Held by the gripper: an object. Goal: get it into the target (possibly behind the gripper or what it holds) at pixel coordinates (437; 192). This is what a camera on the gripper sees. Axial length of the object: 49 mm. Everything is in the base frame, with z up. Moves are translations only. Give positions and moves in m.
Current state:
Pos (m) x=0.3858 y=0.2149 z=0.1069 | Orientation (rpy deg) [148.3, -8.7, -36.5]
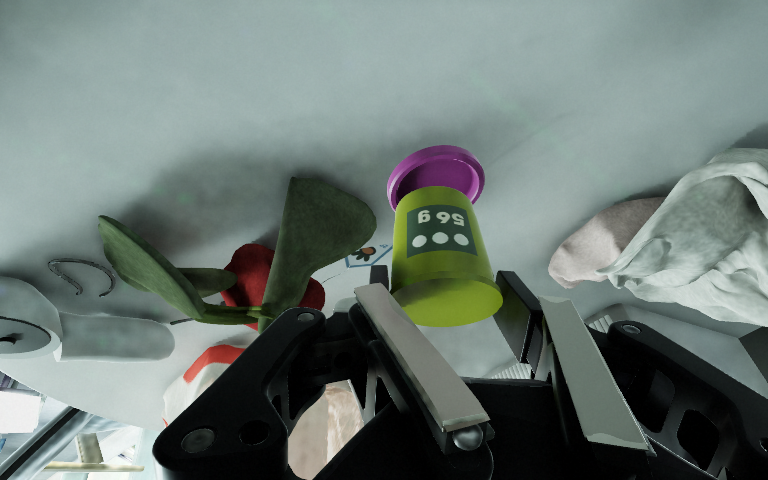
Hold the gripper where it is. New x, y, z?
x=0.3858 y=0.2149 z=0.1069

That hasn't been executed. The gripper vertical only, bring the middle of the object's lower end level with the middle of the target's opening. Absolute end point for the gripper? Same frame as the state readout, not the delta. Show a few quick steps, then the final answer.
Now at x=0.3858 y=0.2149 z=0.1069
Move by x=0.0000 y=0.0000 z=-0.0146
x: 0.3858 + 0.0000 = 0.3858
y: 0.2149 + 0.0000 = 0.2149
z: 0.1069 - 0.0146 = 0.0923
Answer: x=0.3858 y=0.2149 z=0.0923
